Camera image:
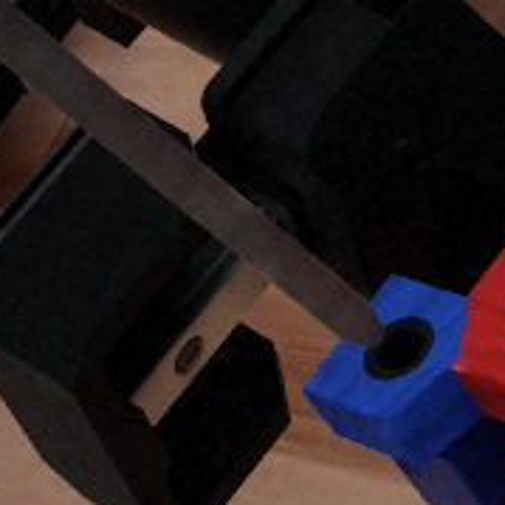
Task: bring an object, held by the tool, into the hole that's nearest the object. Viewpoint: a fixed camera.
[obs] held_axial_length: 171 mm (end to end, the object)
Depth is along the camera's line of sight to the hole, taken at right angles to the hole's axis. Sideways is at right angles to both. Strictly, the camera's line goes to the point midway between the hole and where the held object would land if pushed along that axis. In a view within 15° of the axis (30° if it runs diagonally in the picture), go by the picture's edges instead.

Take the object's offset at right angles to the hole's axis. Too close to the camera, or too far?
Too close.

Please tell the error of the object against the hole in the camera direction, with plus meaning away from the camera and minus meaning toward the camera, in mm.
-2.9 mm

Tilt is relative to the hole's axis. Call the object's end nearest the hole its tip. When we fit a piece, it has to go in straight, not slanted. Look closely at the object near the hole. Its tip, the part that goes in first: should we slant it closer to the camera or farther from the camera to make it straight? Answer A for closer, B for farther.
B

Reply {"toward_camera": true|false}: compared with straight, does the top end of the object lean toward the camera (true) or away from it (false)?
{"toward_camera": false}

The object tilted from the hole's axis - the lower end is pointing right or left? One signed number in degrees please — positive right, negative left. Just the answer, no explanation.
12

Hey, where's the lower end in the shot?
(378, 339)

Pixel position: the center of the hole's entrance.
(398, 348)

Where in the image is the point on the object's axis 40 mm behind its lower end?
(79, 92)

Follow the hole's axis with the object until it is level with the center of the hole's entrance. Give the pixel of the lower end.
(400, 370)

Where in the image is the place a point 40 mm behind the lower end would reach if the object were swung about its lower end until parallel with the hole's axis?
(165, 52)
